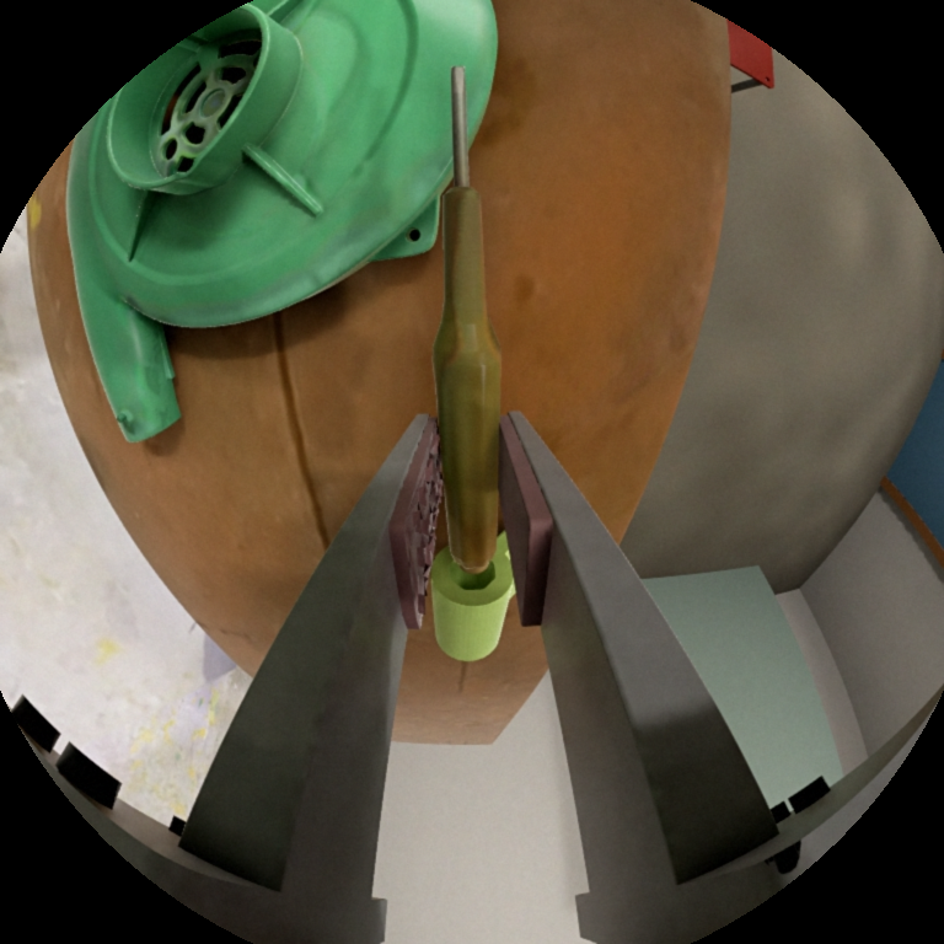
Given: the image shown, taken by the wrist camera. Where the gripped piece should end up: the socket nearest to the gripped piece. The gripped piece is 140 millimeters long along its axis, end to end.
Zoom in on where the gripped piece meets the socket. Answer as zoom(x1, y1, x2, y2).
zoom(380, 440, 600, 660)
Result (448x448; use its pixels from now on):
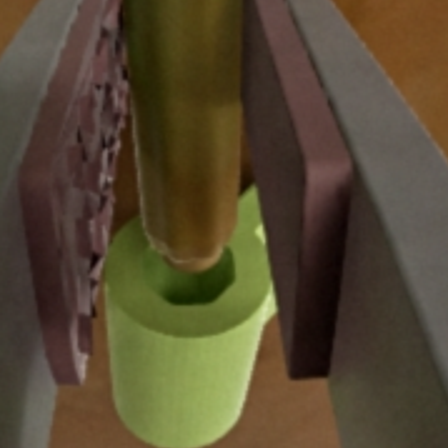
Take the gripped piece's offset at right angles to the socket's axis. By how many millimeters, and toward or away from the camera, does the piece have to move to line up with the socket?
4 mm away from the camera.
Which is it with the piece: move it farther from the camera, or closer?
Move it farther from the camera, 4 mm.
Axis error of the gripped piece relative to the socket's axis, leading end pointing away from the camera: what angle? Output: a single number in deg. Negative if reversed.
-6.0
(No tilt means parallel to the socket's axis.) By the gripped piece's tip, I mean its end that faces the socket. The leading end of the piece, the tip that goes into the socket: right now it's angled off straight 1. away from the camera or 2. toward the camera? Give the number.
2
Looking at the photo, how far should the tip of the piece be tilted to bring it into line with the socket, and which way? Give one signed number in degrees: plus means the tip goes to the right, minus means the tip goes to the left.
-4.3°
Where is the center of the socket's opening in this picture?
[188, 266]
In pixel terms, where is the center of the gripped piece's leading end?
[191, 255]
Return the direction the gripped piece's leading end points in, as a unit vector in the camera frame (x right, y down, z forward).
[0.03, 0.84, 0.54]
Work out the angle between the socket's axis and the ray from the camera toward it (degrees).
35.7°
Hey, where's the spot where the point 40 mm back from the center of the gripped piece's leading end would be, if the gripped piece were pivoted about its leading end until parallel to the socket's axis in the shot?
[206, 62]
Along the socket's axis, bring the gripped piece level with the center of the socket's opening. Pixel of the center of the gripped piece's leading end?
[188, 283]
